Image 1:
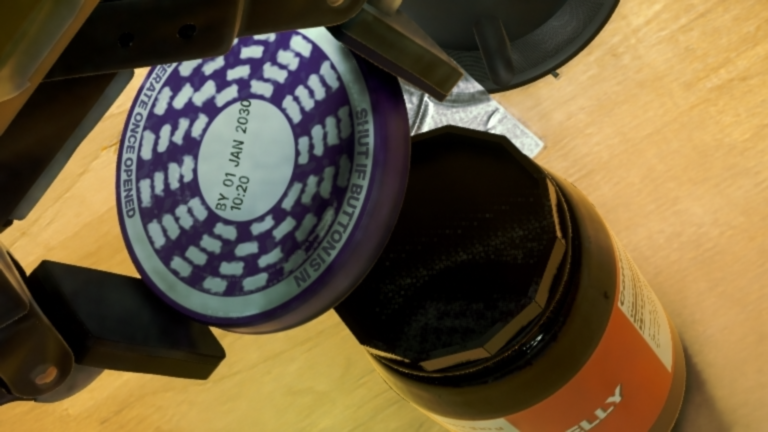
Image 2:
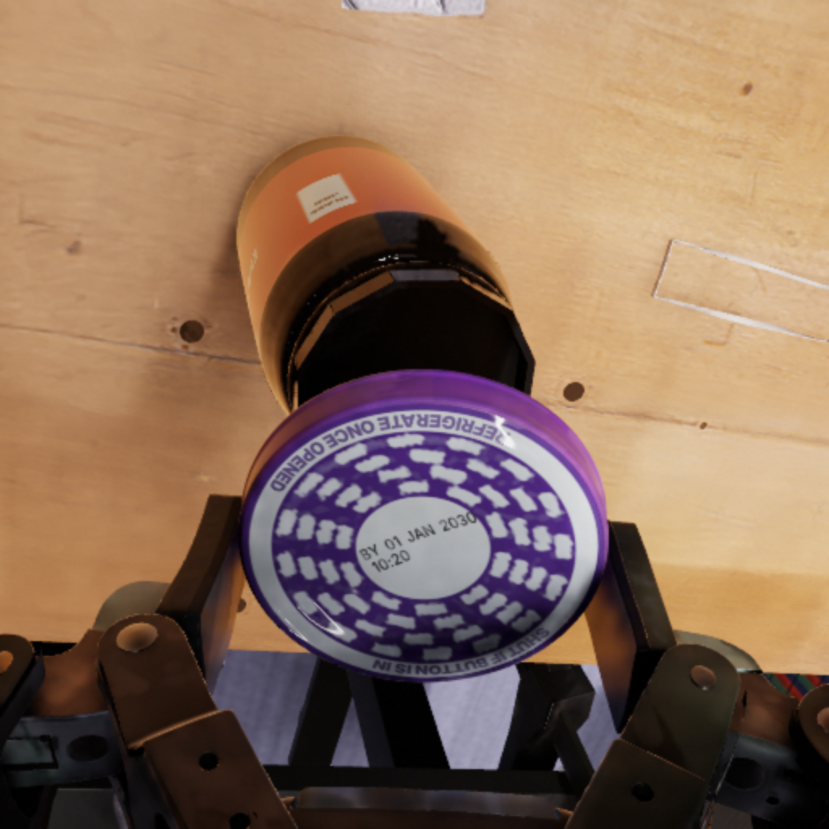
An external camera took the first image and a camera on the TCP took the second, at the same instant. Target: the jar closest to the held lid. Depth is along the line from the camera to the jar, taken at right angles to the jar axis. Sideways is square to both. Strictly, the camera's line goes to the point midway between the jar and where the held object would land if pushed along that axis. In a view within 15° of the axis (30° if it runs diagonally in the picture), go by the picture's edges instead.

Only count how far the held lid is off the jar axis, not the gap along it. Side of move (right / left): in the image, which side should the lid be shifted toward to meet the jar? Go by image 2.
Right
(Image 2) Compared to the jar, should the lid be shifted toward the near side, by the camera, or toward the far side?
Toward the far side, 9 mm.
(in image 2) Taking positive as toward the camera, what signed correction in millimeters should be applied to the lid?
-9 mm
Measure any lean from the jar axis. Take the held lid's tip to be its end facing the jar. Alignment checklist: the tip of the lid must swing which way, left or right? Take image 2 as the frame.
left
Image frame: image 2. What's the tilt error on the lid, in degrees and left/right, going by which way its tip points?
14° right
